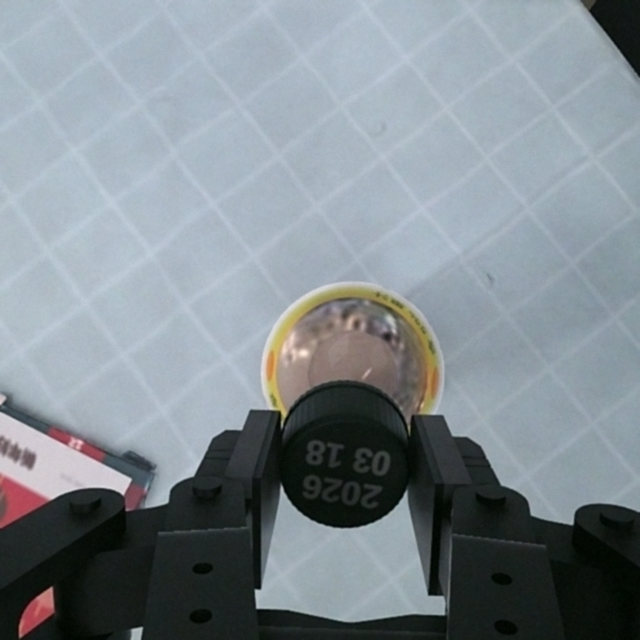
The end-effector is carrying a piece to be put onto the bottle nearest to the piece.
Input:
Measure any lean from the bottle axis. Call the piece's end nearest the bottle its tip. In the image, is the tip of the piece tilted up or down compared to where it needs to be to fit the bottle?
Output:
up
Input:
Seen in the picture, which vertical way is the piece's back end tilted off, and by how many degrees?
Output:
Down, 23.2°
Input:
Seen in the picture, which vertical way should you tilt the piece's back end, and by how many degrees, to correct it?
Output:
Up, 23.2°
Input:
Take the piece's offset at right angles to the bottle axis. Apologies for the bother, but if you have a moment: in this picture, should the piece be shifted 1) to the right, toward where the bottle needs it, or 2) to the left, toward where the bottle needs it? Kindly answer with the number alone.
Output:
1
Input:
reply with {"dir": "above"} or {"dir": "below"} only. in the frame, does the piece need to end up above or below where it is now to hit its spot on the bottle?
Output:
{"dir": "above"}
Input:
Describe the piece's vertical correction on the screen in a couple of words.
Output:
Move it up
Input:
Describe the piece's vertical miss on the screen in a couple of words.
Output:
Too far down
